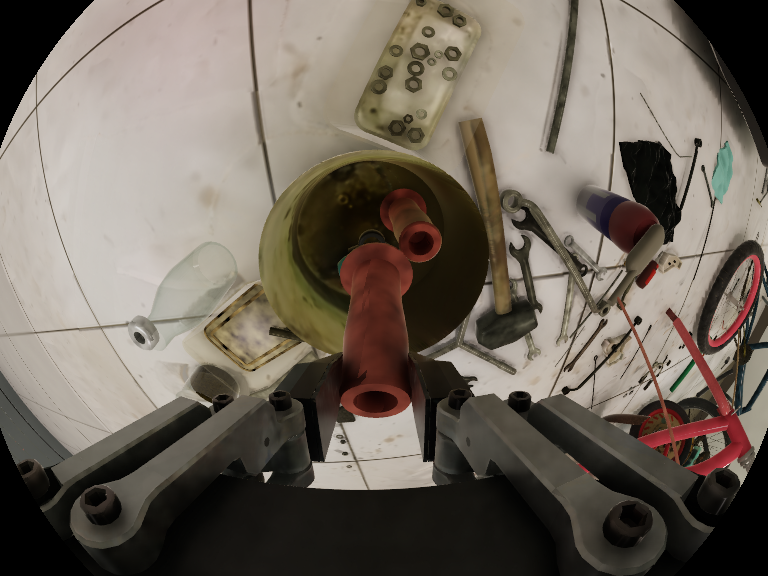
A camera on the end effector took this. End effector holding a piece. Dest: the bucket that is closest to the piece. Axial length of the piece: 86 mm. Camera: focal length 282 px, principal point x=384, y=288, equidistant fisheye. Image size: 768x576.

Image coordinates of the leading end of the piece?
x=376, y=273
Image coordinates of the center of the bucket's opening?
x=375, y=273
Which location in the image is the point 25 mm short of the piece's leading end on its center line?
x=376, y=300
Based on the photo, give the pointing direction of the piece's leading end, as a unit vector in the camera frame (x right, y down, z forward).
[-0.02, -0.60, 0.80]
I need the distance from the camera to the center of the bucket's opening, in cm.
19.2 cm
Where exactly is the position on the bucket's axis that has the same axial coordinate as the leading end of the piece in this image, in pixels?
x=377, y=289
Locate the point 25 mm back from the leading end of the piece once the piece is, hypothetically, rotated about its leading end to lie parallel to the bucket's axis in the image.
x=378, y=295
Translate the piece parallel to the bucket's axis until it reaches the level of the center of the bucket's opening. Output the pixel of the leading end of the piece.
x=374, y=259
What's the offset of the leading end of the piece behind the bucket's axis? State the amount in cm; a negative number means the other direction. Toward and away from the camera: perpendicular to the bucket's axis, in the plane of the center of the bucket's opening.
-1.08
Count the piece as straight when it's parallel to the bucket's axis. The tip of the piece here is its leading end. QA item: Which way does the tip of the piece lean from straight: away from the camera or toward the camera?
The tip leans 6.5° toward the camera.
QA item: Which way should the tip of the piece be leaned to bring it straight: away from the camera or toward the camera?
The tip should be leaned 6.5° away from the camera.
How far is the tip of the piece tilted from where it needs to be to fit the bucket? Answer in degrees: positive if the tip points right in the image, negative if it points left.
+3.8°
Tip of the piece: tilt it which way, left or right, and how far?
3.8° to the left
